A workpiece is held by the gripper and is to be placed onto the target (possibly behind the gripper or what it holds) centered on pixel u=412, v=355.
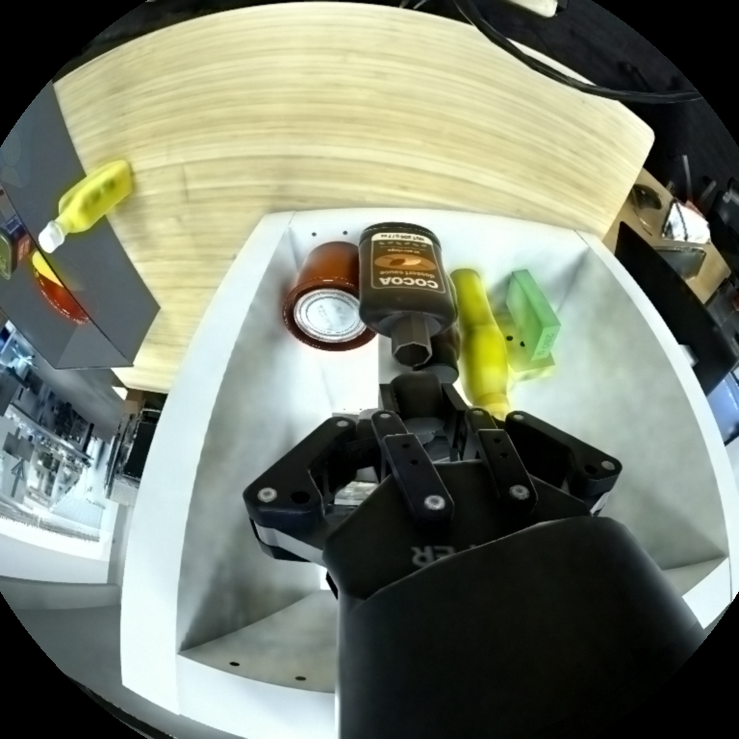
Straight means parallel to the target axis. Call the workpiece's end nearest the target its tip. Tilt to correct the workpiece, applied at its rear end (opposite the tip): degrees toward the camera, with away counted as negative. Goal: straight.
4°
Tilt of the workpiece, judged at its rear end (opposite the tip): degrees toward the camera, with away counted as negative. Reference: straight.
-4°
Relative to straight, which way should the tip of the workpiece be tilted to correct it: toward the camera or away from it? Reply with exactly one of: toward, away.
away
